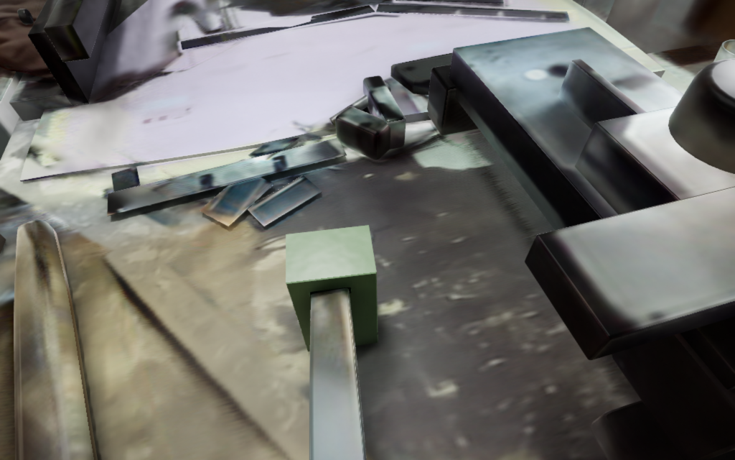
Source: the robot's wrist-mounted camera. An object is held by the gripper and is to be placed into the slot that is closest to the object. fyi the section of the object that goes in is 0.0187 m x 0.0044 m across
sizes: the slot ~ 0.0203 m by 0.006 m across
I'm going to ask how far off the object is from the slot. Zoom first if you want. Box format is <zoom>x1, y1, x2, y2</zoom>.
<zoom>230, 250, 400, 420</zoom>
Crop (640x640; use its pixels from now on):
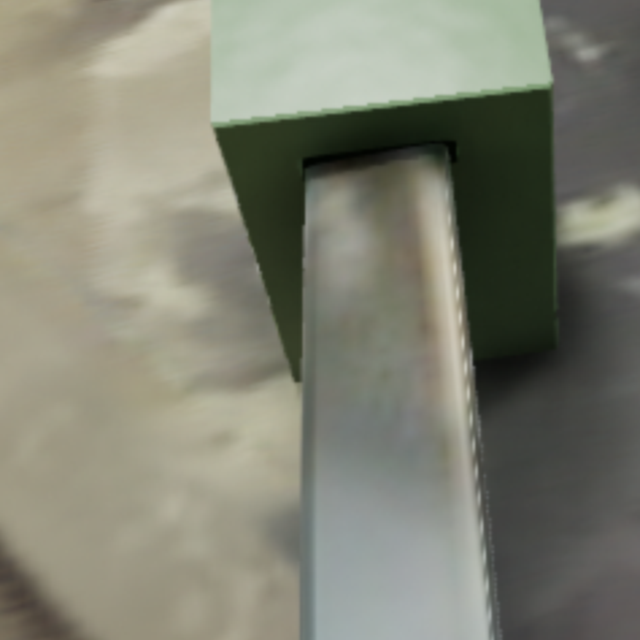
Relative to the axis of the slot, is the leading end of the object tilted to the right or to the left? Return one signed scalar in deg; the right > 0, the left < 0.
1
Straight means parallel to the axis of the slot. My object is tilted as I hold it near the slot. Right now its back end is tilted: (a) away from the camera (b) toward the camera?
b
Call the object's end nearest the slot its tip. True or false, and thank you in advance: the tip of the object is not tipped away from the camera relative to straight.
False
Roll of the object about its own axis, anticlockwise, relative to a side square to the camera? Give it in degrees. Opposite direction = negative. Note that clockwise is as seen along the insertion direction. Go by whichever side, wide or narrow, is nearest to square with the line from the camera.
11
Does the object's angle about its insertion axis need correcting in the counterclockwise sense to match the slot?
No.
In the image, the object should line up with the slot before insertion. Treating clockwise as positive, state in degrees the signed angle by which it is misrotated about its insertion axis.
-7°
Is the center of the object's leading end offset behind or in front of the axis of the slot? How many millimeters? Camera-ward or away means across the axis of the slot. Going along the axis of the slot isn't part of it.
1.7 mm in front
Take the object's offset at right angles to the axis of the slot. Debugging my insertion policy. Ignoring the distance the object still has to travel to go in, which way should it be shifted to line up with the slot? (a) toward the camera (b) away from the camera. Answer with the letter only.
b
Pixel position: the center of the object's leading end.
[377, 164]
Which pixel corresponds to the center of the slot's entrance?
[379, 160]
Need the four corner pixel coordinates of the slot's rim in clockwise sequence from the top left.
[295, 157], [457, 138], [459, 163], [302, 182]
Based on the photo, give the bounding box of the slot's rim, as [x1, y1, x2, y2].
[295, 138, 459, 182]
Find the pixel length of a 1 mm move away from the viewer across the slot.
4.3
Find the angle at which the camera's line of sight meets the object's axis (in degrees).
52
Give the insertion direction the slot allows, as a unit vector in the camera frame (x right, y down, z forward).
[-0.12, -0.76, 0.64]
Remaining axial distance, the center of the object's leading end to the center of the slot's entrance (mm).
1.5 mm
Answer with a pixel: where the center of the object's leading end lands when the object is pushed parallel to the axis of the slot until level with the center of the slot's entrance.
[377, 153]
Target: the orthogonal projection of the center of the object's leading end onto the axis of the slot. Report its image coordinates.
[379, 171]
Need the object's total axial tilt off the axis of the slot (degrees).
6
